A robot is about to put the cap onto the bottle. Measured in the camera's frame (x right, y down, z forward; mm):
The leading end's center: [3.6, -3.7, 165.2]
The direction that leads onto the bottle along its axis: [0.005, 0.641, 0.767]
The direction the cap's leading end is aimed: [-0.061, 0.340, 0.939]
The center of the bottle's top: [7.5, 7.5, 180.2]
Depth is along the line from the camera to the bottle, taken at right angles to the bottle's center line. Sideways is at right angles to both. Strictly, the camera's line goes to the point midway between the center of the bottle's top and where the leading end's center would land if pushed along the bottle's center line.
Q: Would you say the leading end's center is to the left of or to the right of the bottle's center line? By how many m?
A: Left, 0.0037 m
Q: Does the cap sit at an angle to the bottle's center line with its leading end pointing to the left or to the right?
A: Left
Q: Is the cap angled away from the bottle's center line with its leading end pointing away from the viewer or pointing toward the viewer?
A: Away
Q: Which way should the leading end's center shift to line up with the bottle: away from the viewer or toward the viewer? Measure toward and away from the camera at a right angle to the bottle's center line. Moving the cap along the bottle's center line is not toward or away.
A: Away
